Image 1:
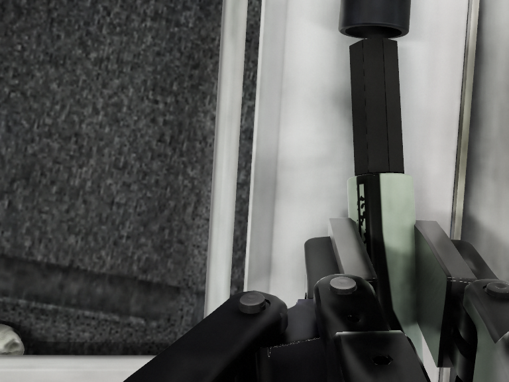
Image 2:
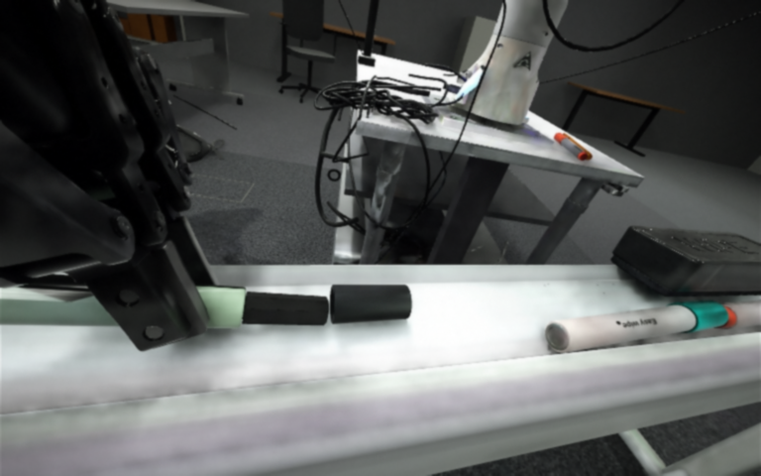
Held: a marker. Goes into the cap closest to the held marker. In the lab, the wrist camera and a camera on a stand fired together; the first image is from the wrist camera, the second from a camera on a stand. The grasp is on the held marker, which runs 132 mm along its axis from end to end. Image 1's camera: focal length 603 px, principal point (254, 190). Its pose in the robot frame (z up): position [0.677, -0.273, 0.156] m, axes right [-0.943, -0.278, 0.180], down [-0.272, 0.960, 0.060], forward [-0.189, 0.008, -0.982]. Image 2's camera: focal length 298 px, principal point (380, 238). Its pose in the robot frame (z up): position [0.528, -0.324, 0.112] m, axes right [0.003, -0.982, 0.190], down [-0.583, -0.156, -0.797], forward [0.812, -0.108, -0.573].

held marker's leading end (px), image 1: (373, 46)
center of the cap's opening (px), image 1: (373, 32)
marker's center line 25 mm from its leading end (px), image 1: (377, 135)
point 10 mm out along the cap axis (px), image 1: (370, 69)
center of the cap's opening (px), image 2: (331, 304)
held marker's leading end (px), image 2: (324, 310)
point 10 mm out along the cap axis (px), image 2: (310, 304)
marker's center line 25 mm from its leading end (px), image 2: (270, 308)
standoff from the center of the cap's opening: 3.3 mm
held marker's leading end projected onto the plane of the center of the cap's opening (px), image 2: (331, 310)
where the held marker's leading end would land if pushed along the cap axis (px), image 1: (374, 35)
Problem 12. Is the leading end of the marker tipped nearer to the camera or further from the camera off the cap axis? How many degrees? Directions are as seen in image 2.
further, 10 degrees
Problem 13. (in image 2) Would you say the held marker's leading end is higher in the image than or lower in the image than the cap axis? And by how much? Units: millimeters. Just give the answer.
lower, 3.1 mm
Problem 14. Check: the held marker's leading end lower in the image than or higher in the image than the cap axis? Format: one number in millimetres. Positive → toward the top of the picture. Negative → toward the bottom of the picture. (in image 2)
-3.1
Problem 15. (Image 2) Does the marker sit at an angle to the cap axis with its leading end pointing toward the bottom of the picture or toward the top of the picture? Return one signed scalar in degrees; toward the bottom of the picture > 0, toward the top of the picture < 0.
5
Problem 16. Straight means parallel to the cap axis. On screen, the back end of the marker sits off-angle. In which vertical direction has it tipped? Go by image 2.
Up
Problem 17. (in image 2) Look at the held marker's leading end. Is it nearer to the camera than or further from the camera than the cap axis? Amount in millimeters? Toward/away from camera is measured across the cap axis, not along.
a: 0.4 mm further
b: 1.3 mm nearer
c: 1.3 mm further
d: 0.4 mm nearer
c
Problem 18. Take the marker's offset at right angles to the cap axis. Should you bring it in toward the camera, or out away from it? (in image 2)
In toward the camera
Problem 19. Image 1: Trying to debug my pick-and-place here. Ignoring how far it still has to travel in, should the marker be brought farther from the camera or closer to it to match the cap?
Closer
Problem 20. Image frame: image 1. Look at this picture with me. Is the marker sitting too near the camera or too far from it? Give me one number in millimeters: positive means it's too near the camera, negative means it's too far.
-3.3 mm
